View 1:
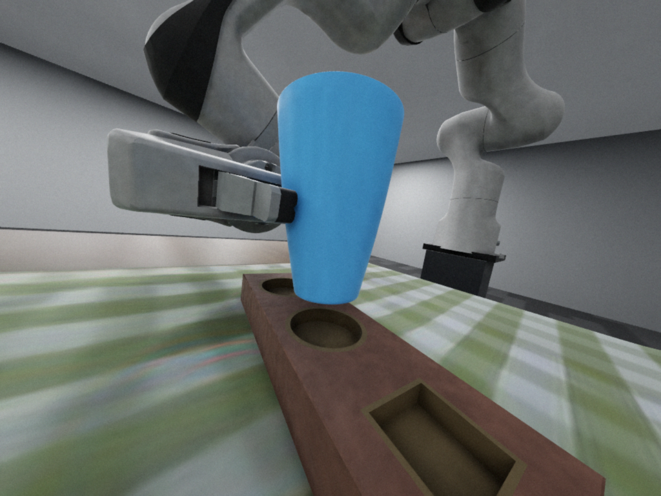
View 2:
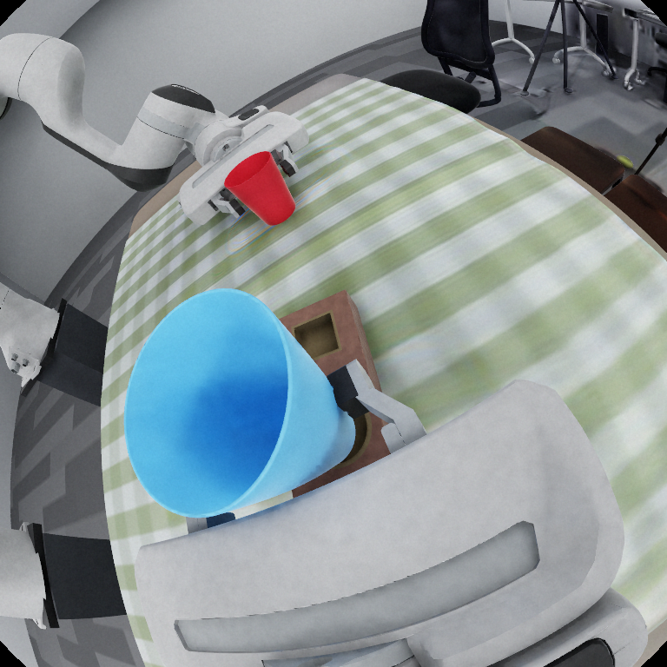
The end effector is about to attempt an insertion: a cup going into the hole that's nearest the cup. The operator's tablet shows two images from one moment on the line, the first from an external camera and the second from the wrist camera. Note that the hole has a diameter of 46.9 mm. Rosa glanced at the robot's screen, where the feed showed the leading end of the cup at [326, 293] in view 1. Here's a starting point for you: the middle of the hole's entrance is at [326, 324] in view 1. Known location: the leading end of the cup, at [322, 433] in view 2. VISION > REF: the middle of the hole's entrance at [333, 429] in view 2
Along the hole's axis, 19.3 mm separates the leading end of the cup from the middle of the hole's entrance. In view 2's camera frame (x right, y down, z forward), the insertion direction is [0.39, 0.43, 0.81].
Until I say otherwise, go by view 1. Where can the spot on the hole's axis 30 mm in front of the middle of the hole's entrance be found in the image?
[333, 281]
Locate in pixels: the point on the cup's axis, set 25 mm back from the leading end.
[329, 256]
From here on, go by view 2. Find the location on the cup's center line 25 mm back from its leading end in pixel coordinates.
[304, 429]
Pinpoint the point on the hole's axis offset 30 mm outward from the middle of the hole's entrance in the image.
[313, 421]
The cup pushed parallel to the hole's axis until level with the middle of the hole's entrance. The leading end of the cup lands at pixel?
[335, 438]
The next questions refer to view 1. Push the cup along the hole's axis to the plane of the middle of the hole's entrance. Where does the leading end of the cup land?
[322, 320]
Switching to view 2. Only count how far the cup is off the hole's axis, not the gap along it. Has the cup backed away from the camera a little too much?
No
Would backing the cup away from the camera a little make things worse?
No
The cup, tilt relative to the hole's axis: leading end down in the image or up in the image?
up
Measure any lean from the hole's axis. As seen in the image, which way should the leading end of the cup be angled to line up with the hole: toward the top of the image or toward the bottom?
bottom
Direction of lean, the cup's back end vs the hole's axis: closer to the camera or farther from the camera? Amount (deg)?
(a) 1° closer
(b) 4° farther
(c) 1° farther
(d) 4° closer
d
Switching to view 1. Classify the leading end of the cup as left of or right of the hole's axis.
left
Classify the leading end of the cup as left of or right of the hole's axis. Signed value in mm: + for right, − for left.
-3.2
